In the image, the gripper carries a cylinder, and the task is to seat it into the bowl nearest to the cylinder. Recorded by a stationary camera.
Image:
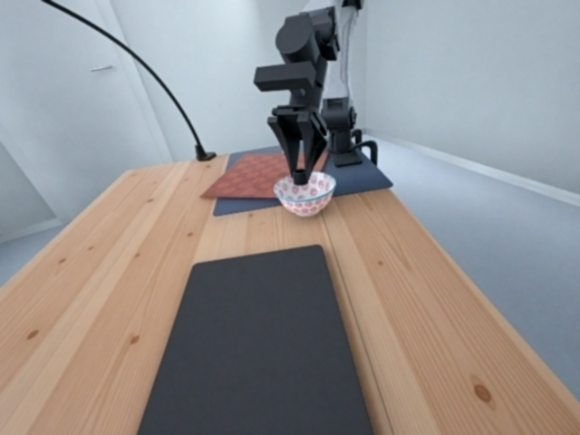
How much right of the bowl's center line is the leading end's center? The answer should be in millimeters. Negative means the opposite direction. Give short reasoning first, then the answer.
Leading end at (301, 183), bowl at (304, 184)
Gap along the axis ≈ 2.1 mm
Pushed straight in, it lands at (301, 184)
Its miss has a component of 3.3 px left
Scale that way ≈ 0.52 px/mm
Offset = 3.3 / 0.52 = 6.3 mm
=> -6.3

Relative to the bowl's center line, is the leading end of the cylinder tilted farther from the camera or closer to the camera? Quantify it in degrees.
6° closer

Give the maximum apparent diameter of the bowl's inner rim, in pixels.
59

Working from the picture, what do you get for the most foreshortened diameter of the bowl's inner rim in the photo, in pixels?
27

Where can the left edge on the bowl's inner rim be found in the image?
(275, 188)

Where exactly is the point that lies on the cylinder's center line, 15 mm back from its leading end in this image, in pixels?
(300, 175)

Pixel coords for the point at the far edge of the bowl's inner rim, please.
(302, 172)

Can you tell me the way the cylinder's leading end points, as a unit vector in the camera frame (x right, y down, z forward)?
[0.08, 0.88, 0.46]

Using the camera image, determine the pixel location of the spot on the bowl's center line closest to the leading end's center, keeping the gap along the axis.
(304, 183)
